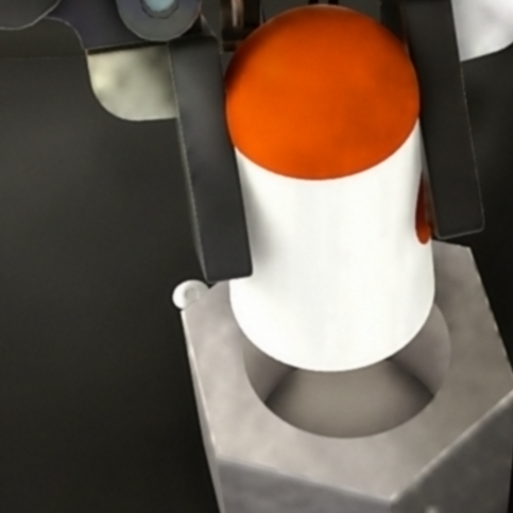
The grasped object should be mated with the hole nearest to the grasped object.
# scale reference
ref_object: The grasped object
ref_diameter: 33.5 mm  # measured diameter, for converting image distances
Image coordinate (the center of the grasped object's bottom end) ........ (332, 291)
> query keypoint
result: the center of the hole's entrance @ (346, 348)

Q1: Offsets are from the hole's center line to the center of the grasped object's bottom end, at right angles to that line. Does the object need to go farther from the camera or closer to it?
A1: Closer to the camera, by 6.0 mm.
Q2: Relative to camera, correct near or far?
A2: Near
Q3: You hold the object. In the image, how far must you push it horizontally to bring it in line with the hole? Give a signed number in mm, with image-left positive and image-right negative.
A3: -1.9 mm
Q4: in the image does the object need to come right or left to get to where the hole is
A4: right
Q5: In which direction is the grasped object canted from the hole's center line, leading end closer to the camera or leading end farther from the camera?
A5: Closer
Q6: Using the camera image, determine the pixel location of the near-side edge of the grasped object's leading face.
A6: (336, 373)
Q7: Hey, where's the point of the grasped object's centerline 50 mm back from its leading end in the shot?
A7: (318, 80)
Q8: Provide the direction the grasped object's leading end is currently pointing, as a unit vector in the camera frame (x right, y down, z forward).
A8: [0.10, 0.59, 0.80]
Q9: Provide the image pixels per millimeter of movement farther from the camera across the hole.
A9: 5.1
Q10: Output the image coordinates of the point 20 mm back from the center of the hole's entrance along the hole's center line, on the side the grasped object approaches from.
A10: (343, 281)
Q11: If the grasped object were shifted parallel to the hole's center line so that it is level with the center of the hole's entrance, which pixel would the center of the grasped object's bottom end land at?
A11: (333, 318)
